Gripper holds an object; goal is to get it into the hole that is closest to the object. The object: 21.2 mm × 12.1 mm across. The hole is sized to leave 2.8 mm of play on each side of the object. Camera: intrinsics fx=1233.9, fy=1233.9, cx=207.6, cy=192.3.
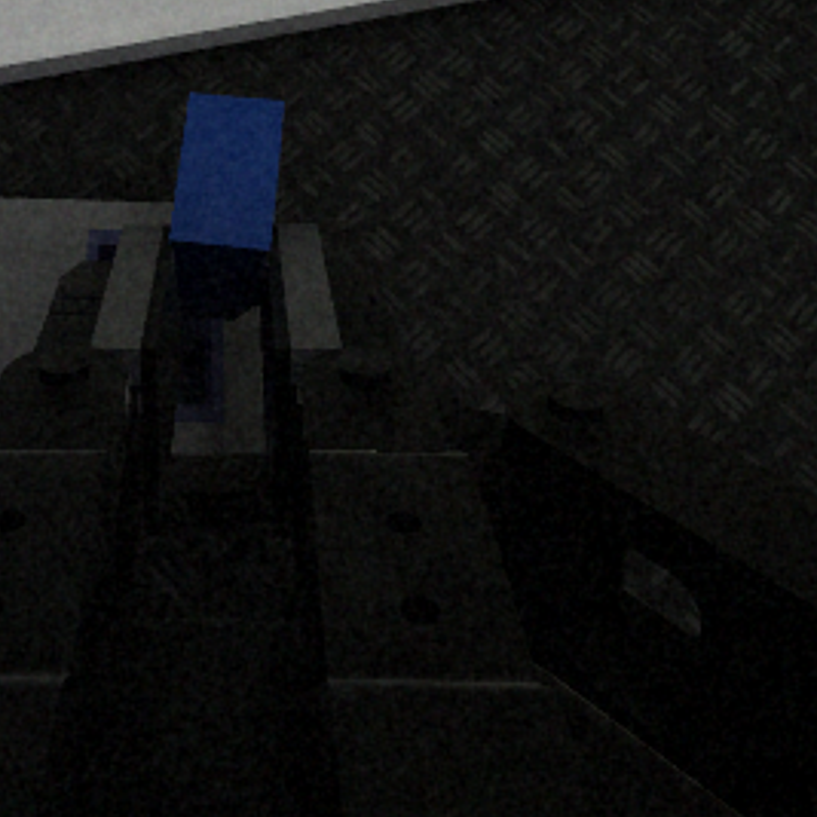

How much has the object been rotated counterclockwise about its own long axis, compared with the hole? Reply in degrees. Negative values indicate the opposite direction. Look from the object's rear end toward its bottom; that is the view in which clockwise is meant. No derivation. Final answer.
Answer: -7

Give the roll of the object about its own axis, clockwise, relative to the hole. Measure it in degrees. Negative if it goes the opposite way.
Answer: 7

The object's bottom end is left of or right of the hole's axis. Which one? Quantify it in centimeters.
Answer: 0.9 cm right

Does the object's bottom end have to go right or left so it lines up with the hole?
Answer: left

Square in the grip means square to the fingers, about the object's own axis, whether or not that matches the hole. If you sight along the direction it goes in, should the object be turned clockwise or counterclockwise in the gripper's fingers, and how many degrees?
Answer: Counterclockwise, 6 degrees

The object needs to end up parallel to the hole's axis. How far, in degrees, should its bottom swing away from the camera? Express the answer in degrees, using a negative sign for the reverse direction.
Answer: -4

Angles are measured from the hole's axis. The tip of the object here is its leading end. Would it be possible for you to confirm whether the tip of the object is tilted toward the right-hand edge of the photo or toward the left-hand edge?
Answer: It is tilted toward the right-hand edge.

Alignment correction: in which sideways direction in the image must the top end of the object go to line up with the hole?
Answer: Right

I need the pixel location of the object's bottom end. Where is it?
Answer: (227, 264)

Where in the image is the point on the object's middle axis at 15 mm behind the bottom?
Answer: (227, 215)

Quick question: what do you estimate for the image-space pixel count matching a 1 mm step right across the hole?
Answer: 6.5

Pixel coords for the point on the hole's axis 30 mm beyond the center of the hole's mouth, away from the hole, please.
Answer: (164, 224)

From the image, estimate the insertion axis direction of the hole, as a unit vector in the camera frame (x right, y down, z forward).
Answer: [-0.08, 0.52, 0.85]

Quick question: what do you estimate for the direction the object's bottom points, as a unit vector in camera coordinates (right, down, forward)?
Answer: [0.01, 0.48, 0.88]

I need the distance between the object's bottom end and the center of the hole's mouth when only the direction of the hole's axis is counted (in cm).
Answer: 2.0

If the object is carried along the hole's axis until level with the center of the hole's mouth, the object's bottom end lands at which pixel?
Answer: (214, 325)

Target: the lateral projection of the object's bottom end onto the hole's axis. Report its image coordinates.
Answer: (160, 260)
